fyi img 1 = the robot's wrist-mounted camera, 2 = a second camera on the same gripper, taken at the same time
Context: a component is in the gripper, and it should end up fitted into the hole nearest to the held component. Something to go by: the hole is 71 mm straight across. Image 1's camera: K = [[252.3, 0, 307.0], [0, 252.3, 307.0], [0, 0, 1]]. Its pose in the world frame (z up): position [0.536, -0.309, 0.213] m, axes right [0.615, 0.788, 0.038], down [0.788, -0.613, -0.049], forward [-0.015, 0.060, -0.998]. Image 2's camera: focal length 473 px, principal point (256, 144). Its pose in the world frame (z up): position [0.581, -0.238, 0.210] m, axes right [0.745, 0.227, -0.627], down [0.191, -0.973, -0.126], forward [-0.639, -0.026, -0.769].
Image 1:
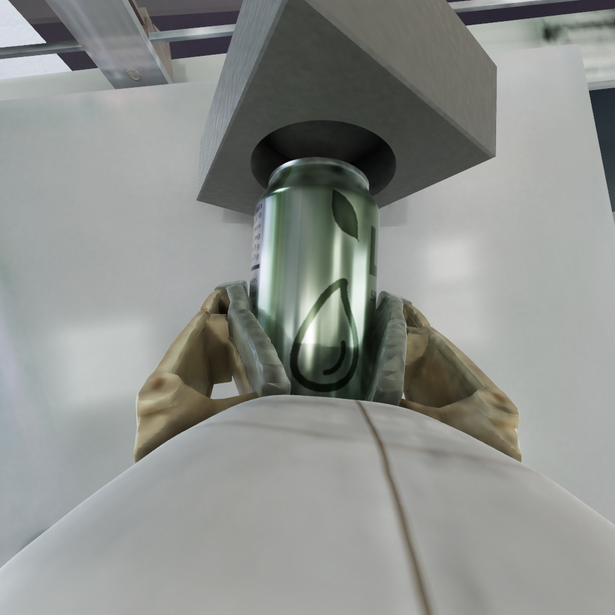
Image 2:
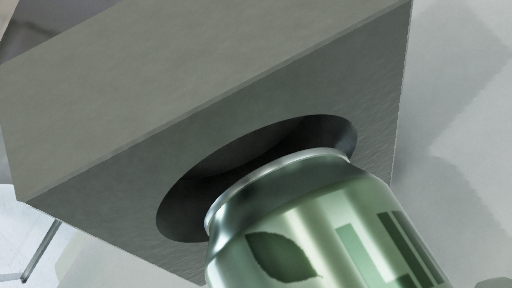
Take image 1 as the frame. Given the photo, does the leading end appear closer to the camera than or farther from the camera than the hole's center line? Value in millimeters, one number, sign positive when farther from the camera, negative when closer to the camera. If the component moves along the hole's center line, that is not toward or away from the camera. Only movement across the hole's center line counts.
8.2
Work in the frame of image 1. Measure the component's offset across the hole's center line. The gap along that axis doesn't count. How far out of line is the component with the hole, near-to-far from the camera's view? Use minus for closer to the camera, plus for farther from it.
+8.2 mm
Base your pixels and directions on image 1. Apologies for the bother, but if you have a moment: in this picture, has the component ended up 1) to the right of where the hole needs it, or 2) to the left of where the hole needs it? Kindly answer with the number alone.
2
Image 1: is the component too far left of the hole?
yes
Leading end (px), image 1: (318, 188)
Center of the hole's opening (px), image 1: (322, 175)
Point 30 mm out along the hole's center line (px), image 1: (319, 233)
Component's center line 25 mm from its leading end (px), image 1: (315, 233)
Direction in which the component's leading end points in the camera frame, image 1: [0.05, -1.00, 0.05]
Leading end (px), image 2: (277, 194)
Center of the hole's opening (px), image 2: (261, 186)
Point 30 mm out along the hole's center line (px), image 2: (303, 269)
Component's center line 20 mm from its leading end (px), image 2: (304, 246)
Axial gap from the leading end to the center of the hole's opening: 2.1 mm
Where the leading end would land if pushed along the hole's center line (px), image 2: (274, 189)
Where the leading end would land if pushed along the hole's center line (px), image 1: (318, 184)
